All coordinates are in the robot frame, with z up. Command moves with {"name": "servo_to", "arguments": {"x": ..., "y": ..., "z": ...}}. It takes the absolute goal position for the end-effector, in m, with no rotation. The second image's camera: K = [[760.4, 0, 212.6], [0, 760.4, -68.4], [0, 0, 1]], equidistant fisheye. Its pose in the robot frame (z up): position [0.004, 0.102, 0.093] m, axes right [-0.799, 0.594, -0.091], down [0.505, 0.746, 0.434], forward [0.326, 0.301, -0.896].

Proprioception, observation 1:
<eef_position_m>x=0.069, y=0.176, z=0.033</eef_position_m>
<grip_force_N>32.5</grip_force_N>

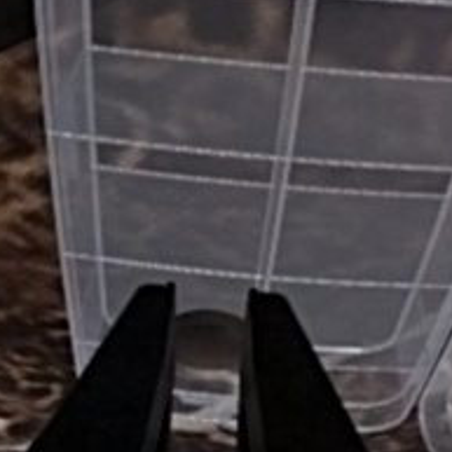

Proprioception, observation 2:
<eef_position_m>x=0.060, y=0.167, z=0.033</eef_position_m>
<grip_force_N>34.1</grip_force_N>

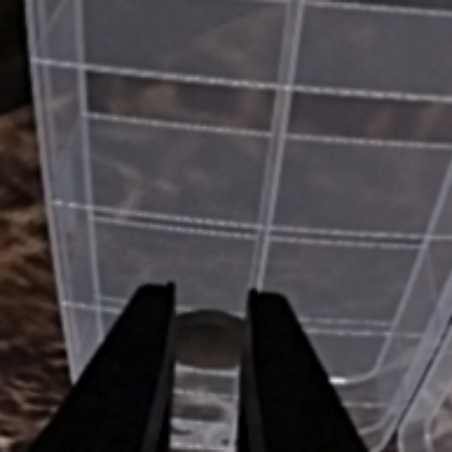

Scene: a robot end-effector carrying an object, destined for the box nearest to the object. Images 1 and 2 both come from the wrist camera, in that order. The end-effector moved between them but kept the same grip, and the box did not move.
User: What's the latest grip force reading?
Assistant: 34.1 N
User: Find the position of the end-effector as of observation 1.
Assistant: x=0.069, y=0.176, z=0.033
